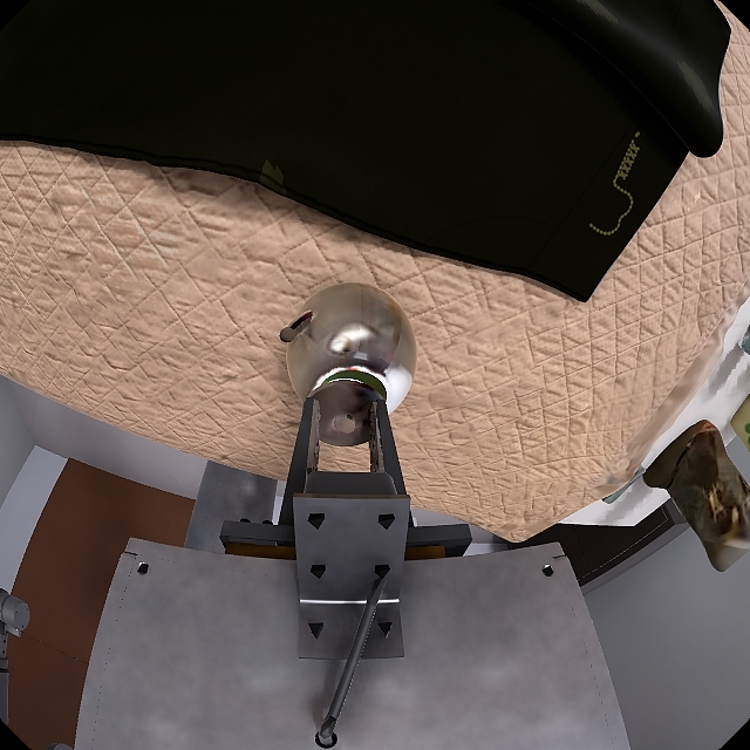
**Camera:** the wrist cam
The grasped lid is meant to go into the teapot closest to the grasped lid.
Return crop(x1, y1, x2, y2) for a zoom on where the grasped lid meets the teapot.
crop(280, 310, 420, 450)
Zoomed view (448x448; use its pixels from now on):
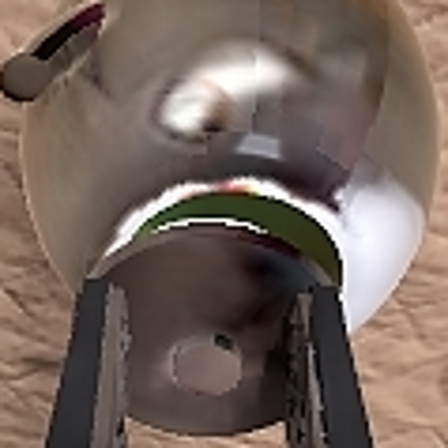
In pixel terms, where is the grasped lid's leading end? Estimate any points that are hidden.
(208, 301)
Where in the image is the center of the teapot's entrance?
(231, 279)
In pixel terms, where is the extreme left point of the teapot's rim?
(119, 279)
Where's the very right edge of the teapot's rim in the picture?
(344, 279)
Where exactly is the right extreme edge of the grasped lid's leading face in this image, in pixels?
(310, 301)
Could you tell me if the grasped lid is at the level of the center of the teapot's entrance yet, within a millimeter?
No
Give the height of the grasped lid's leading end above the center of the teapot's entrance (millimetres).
5.7
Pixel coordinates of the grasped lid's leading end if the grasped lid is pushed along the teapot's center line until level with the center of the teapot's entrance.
(209, 279)
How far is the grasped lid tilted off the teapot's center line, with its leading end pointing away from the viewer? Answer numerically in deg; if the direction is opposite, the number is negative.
4
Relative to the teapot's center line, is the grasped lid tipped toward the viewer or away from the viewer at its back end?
Toward
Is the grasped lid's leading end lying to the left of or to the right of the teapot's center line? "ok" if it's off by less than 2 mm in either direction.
Left
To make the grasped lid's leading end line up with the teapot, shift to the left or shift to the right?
Right
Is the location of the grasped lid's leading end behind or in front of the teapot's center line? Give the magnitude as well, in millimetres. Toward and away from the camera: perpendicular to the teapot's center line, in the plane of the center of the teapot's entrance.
0.1 mm in front
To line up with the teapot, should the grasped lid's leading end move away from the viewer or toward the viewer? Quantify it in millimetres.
0.1 mm away
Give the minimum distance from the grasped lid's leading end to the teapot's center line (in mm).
4.0
